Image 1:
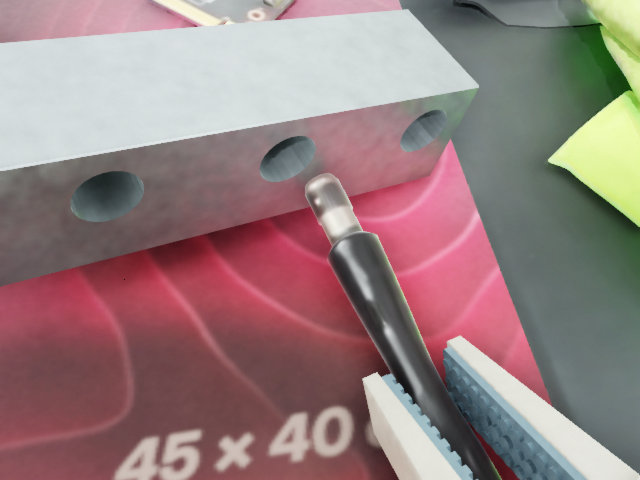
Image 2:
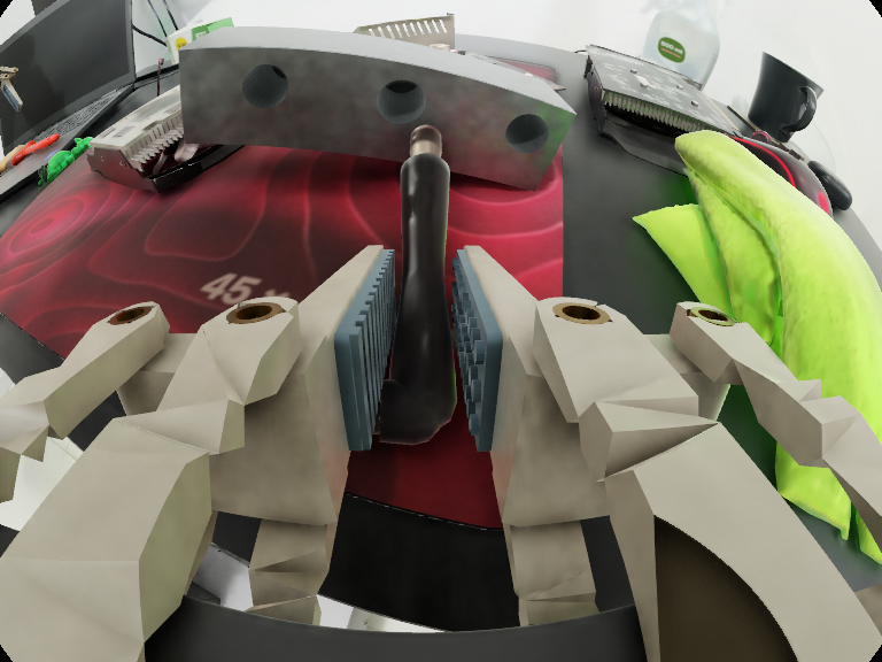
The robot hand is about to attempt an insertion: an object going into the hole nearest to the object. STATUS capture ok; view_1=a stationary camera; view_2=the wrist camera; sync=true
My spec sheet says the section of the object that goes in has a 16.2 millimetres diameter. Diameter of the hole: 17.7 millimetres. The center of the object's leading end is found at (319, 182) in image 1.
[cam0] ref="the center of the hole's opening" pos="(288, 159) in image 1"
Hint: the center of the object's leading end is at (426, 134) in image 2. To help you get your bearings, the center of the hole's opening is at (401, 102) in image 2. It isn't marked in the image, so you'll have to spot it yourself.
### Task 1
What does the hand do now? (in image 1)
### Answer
Swing the object's back end 7° to the right and 6° toward the viewer, pivoting on its leading end. Move the object 4 mm to the left and 15 mm toward the viewer. Then slide it straight in.
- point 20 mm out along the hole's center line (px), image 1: (321, 211)
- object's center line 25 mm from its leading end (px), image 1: (353, 252)
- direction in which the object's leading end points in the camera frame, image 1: [-0.40, -0.85, 0.35]
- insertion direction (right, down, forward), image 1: [-0.47, -0.75, 0.46]
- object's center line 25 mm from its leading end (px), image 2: (424, 175)
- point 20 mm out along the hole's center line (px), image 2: (401, 123)
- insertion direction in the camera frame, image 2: [-0.08, -0.82, 0.57]
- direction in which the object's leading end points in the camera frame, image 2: [0.00, -0.89, 0.45]
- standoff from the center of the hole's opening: 3 mm
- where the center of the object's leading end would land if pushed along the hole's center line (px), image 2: (425, 131)
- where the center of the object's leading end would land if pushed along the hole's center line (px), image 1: (314, 175)
